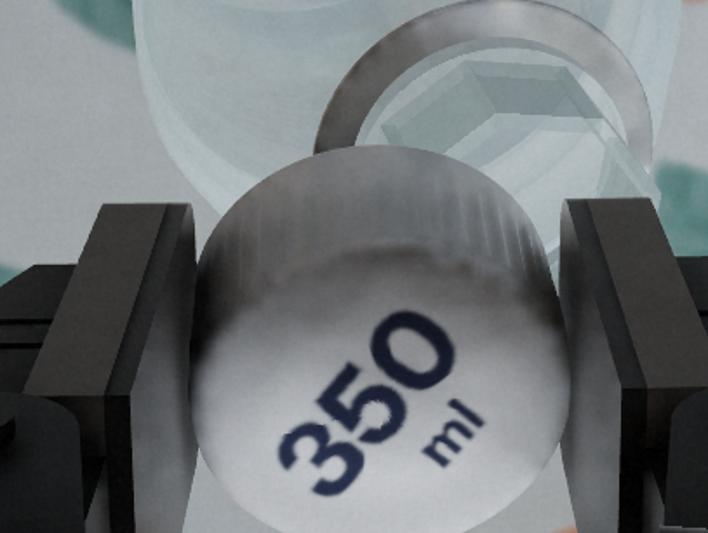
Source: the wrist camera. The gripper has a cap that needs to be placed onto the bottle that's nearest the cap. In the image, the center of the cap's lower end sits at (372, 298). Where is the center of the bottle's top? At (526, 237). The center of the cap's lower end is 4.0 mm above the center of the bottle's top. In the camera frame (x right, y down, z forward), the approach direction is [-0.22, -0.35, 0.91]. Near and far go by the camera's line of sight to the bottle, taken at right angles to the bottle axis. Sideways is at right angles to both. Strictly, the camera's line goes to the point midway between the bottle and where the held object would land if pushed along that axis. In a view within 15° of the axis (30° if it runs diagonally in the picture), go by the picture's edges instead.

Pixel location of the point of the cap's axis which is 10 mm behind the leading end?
(380, 372)

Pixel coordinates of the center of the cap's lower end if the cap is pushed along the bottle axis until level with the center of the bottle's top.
(363, 274)

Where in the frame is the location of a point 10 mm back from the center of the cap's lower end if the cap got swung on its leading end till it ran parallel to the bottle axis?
(396, 363)

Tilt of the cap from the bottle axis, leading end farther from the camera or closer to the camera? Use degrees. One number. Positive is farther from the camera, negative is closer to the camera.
-1.3

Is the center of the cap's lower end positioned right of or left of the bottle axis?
left

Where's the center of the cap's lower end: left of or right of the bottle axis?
left

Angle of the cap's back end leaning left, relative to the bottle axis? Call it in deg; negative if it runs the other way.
8.4
